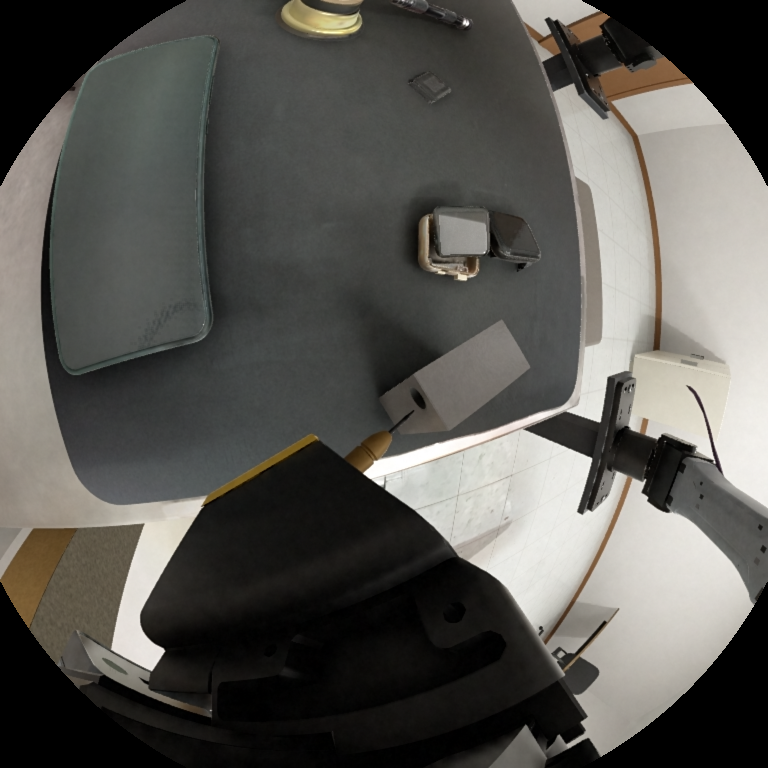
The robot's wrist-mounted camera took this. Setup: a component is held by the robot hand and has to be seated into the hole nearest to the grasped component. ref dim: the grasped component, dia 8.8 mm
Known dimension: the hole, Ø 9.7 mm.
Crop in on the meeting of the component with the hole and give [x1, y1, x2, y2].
[320, 350, 440, 470]
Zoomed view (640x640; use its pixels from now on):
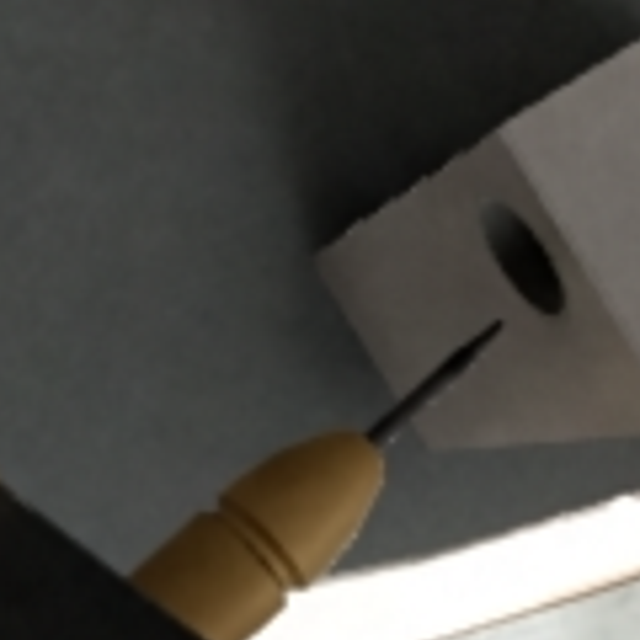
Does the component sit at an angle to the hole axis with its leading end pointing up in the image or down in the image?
up
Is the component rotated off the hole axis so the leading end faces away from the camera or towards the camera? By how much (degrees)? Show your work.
If it were straight, the component would be seen about 71° from end-on
It's seen about 67° from end-on
Its tail end leans 71 - 67 = 4° towards the camera, so its leading end points away from the camera
So: away, 4 degrees
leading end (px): [501, 322]
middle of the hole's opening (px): [521, 258]
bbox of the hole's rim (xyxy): [479, 198, 564, 316]
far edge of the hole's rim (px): [502, 271]
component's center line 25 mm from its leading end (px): [246, 557]
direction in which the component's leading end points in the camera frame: [0.71, -0.59, 0.38]
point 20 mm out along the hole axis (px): [286, 409]
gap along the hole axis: 3.1 mm
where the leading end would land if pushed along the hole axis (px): [536, 299]
